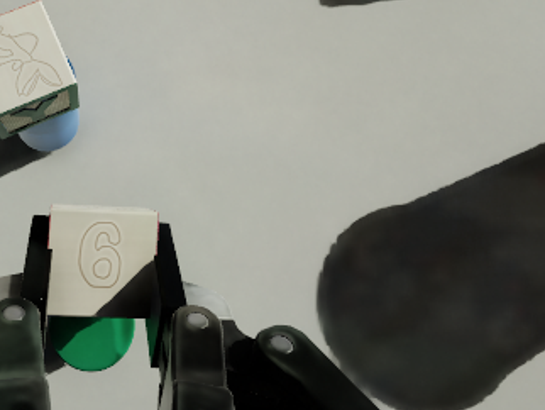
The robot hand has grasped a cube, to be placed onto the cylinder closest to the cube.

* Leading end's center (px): x=95, y=251
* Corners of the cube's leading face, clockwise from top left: x=50, y=203, x=143, y=207, x=140, y=298, x=45, y=295
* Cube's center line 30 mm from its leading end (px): x=101, y=264
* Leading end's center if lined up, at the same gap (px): x=91, y=327
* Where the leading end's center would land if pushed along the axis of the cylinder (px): x=95, y=251
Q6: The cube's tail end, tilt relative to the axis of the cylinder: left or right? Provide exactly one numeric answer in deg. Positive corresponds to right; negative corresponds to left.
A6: 3
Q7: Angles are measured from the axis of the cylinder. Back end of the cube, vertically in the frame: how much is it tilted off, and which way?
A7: 8°, down
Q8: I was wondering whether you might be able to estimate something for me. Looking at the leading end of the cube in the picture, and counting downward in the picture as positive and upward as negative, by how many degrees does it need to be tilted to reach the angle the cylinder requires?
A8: +8°
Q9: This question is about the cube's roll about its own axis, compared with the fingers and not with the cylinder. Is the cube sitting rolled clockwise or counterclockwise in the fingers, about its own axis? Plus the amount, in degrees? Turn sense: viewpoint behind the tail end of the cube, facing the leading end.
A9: Counterclockwise, 1°
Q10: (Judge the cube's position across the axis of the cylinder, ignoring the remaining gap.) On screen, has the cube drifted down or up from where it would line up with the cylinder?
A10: Up
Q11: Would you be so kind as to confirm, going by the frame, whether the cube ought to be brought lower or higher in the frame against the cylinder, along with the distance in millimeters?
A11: Lower, 23.7 mm
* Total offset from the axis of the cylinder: 23.7 mm
